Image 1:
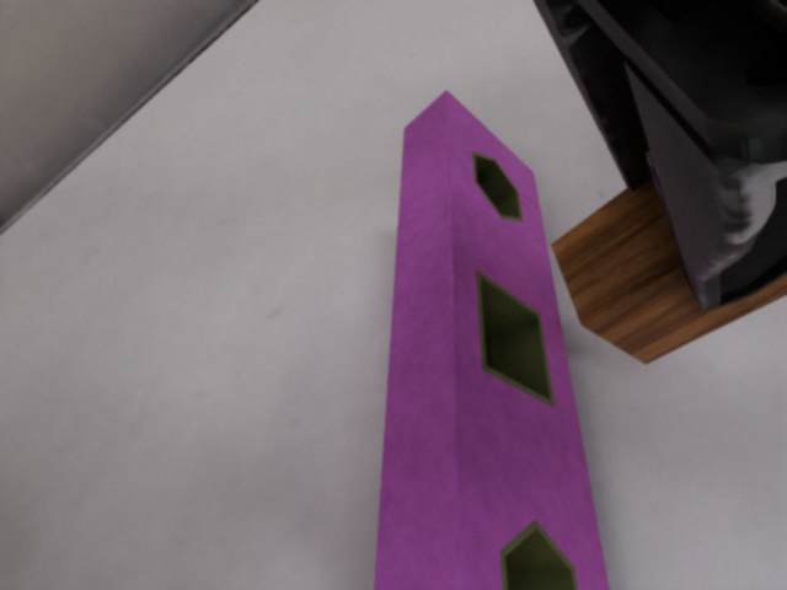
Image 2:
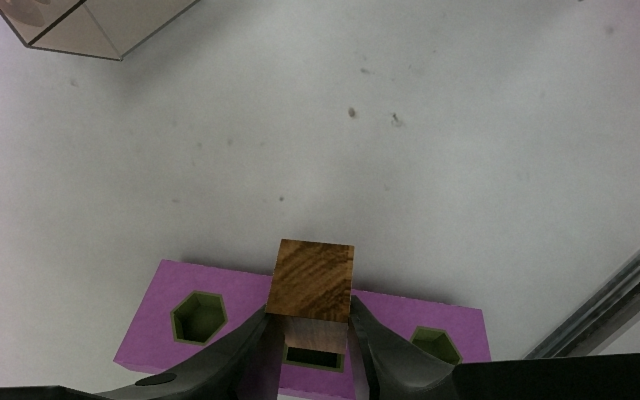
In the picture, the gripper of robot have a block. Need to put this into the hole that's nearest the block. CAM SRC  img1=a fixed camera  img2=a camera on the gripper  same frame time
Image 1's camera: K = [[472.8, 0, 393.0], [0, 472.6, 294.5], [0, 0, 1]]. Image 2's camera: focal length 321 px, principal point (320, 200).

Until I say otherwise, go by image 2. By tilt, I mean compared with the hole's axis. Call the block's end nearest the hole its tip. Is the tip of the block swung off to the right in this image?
Yes.
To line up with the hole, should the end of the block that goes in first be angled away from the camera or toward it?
toward
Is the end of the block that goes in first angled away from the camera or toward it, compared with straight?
away
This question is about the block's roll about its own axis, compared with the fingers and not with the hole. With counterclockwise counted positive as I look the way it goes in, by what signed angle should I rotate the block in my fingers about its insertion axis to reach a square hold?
9.3°
